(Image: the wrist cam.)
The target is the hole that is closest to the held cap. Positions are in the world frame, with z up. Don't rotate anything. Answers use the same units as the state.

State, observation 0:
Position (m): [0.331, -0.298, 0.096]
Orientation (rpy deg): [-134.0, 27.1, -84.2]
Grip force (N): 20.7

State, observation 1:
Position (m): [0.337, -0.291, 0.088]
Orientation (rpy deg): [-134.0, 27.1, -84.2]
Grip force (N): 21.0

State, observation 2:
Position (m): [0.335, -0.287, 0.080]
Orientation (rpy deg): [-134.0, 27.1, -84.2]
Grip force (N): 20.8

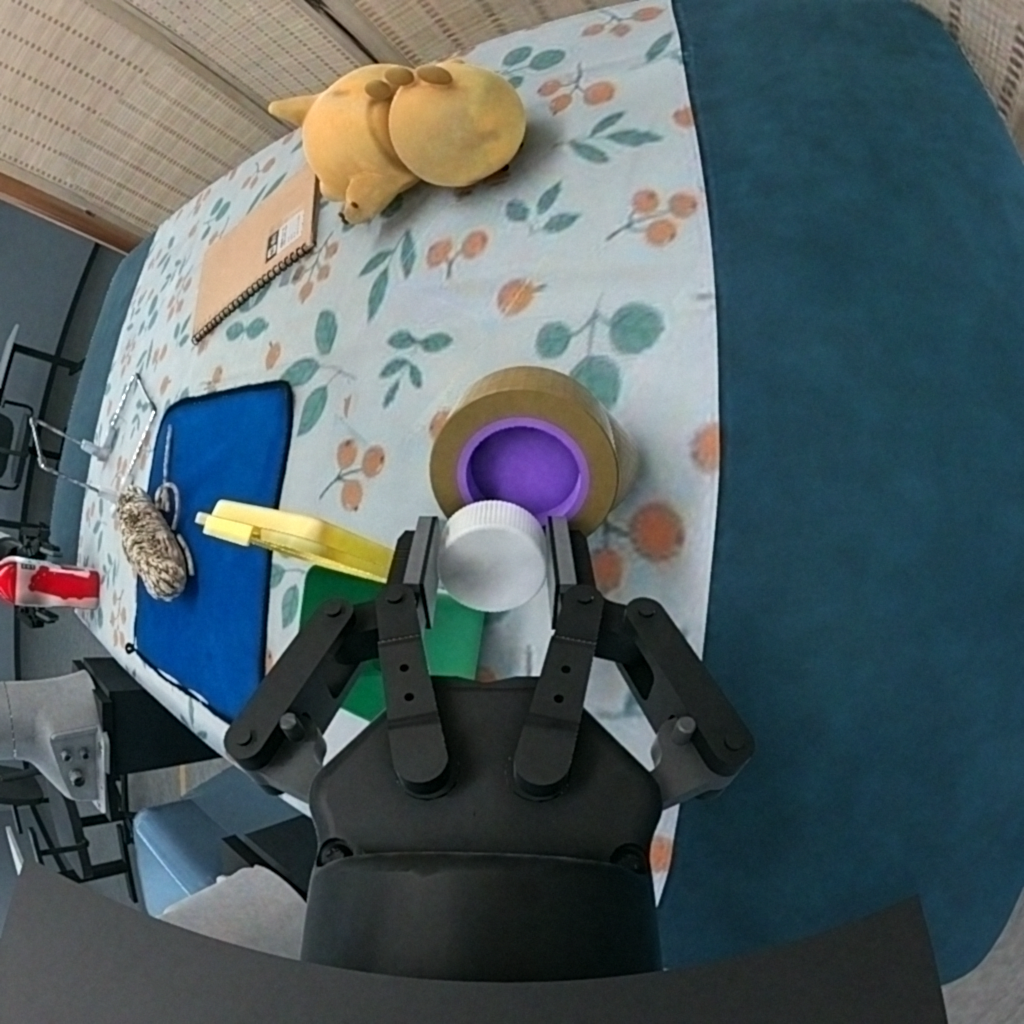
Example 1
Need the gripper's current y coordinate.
-0.287
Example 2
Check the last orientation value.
[-134.0, 27.1, -84.2]
